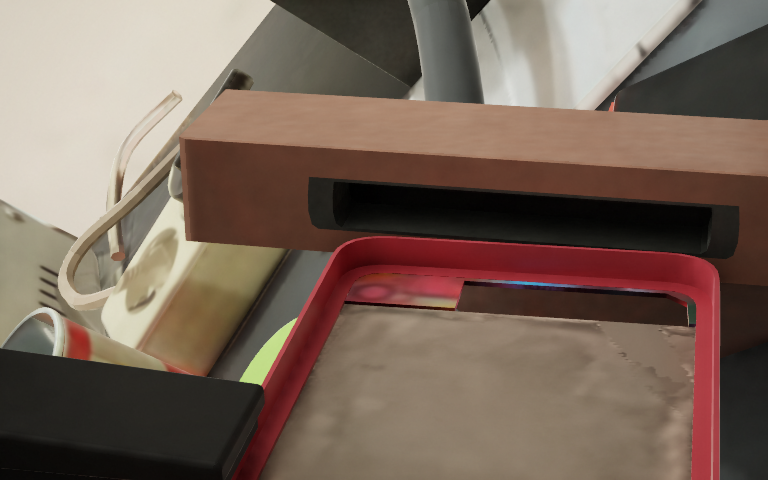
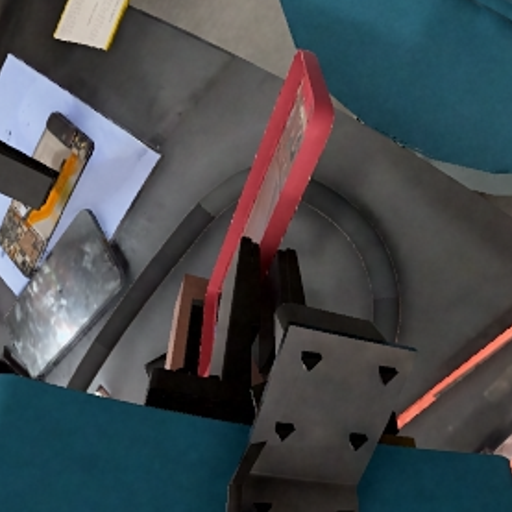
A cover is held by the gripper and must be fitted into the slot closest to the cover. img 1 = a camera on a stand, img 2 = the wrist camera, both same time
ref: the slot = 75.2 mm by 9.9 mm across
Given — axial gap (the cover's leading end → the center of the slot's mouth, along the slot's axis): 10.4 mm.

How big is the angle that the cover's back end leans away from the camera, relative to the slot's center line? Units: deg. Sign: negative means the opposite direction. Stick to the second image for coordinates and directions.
1.1
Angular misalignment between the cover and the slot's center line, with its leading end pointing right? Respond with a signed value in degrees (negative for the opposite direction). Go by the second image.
-0.5
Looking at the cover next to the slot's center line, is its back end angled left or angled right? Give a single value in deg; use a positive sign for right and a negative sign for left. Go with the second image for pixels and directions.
0.5
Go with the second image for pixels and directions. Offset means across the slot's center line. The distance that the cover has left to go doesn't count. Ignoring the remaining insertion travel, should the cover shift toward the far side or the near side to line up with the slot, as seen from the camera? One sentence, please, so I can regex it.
It should shift toward the near side.
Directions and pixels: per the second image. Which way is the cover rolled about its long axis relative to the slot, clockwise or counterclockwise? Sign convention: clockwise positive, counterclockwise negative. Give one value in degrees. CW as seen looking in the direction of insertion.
-0.6
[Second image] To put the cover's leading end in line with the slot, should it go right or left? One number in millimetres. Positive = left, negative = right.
3.8
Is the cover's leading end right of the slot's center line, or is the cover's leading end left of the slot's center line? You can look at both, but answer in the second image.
Right
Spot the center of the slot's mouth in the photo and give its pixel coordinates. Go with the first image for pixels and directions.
(517, 217)
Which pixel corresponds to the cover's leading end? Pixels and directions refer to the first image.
(527, 260)
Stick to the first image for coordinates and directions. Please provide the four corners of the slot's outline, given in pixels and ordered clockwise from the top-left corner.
(332, 181), (713, 207), (709, 254), (333, 226)
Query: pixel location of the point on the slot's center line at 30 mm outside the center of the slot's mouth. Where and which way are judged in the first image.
(495, 279)
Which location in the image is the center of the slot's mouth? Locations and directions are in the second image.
(194, 356)
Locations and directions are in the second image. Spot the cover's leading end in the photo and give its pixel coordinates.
(207, 341)
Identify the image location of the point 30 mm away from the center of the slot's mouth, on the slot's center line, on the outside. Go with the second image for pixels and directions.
(207, 320)
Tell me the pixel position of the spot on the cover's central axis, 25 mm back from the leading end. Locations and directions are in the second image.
(220, 310)
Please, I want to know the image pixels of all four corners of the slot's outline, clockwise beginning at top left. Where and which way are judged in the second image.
(192, 304), (208, 308), (197, 417), (178, 413)
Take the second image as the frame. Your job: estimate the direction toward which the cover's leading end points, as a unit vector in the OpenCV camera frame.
[-0.33, 0.72, 0.61]
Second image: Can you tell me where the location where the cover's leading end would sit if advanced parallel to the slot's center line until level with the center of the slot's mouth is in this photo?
(203, 353)
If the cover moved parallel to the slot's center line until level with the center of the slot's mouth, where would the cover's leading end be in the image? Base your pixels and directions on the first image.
(533, 239)
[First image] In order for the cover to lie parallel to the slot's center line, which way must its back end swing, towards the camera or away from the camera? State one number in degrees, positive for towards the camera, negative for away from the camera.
0.4
